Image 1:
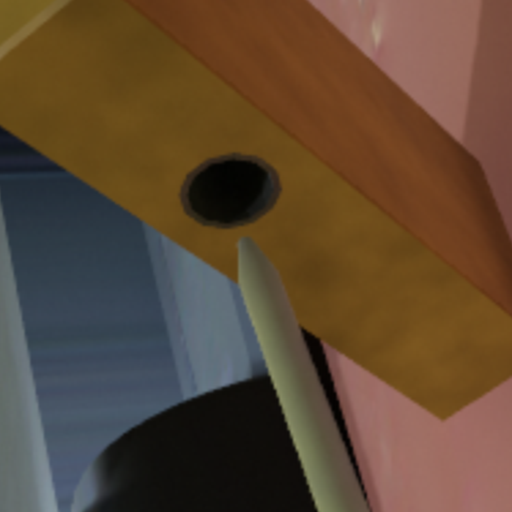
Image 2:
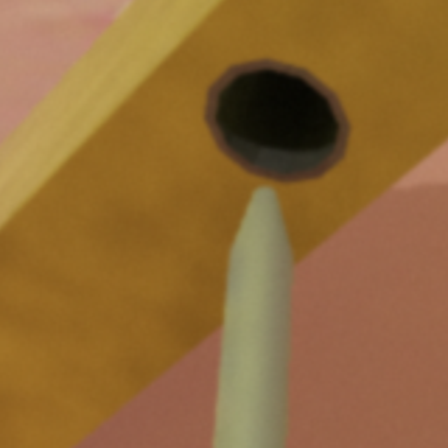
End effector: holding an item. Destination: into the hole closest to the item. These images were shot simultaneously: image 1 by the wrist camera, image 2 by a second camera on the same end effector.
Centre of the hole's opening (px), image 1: [230, 191]
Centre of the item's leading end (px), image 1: [245, 242]
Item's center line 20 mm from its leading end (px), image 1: [287, 357]
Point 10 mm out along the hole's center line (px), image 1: [250, 260]
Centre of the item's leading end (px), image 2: [265, 195]
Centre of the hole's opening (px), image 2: [276, 122]
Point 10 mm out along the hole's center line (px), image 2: [238, 208]
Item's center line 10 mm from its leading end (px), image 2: [259, 288]
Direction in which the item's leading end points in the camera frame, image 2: [0.04, -0.61, 0.79]
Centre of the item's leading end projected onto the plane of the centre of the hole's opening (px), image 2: [298, 118]
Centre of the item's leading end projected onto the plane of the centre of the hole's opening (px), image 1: [227, 180]
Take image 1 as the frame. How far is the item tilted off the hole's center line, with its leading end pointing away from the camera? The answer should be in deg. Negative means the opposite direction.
13
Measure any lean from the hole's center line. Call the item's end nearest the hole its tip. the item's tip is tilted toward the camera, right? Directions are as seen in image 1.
no
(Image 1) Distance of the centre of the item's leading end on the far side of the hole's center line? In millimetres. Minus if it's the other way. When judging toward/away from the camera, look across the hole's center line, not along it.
-1.8
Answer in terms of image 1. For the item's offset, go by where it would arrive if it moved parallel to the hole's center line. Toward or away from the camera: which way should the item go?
Away from the camera
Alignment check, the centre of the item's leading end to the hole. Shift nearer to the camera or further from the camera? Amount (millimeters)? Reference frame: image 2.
1.2 mm further
